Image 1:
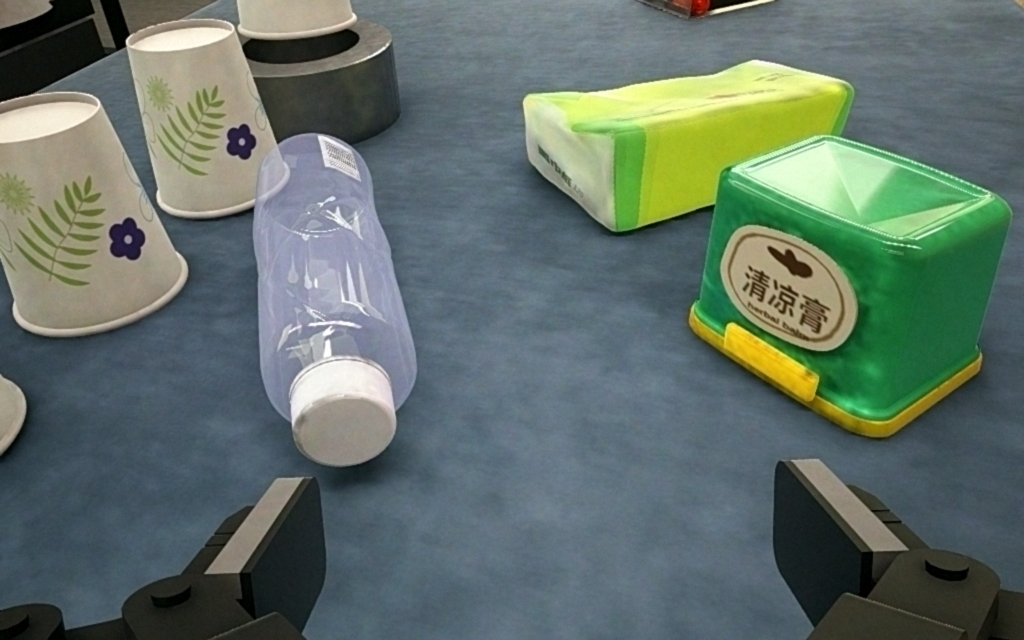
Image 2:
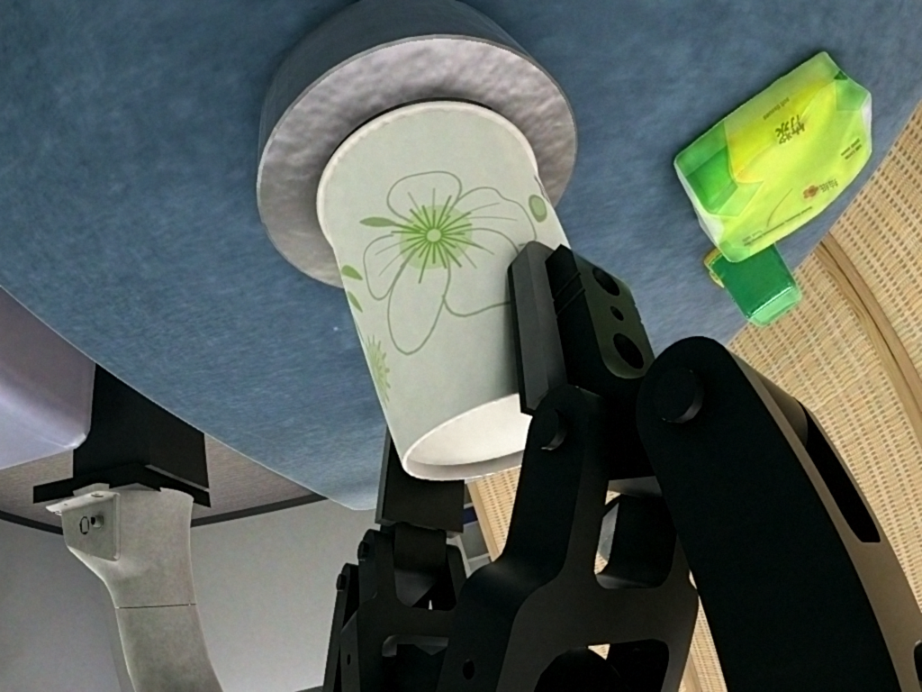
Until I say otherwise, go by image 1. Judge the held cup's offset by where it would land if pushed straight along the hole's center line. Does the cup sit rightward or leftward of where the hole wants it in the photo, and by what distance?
Rightward, 0.8 mm
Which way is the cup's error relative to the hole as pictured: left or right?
Right
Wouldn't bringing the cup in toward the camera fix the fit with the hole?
Yes
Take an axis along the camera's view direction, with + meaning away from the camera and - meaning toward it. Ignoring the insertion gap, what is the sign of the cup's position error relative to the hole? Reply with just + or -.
+
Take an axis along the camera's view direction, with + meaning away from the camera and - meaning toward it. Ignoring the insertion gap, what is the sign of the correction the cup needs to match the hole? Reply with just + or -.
-
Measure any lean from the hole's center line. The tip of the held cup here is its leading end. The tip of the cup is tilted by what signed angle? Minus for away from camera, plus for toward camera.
+4°
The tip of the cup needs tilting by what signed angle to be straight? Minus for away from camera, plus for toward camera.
-4°
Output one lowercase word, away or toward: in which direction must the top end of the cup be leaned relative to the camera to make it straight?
toward
